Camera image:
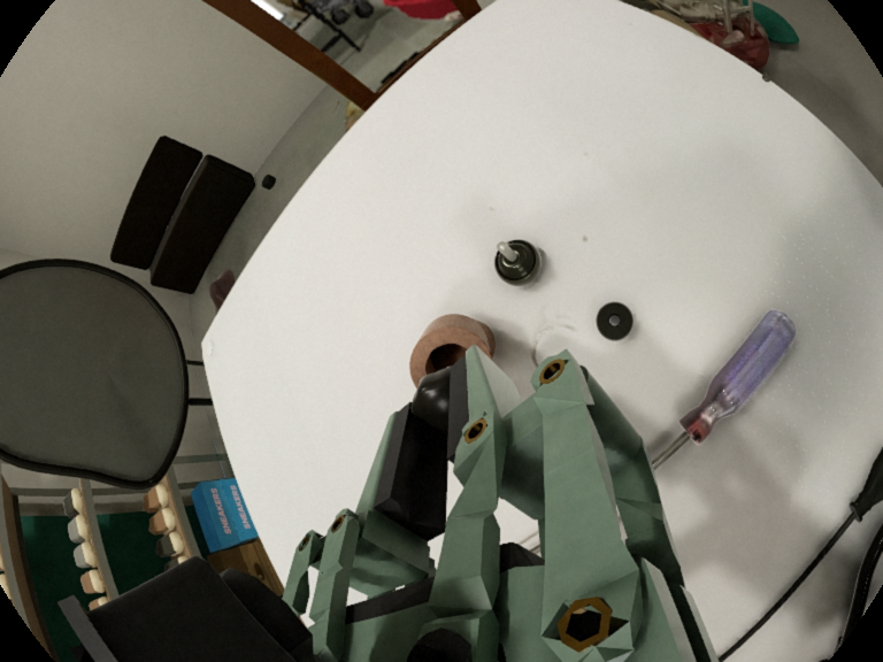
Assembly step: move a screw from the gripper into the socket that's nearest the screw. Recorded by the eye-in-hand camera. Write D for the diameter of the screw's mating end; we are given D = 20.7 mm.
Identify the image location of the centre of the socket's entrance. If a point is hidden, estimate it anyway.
(451, 368)
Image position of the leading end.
(451, 371)
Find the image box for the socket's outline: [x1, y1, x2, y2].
[425, 343, 477, 392]
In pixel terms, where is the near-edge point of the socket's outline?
(454, 343)
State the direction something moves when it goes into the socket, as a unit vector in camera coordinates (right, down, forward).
[0.07, -0.20, 0.98]
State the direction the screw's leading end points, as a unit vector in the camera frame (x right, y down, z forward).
[0.07, -0.34, 0.94]
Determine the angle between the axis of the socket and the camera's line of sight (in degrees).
18 degrees
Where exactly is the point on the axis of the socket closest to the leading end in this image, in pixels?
(450, 371)
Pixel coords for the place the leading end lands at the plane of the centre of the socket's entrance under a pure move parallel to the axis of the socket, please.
(451, 368)
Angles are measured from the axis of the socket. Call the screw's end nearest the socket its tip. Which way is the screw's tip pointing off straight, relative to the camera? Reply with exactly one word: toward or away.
toward
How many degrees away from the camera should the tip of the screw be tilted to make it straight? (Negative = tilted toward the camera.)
8°
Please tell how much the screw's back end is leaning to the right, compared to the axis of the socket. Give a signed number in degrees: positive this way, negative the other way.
1
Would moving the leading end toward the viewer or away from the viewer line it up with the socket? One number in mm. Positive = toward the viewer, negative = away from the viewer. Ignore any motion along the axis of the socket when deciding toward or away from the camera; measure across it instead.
0.1
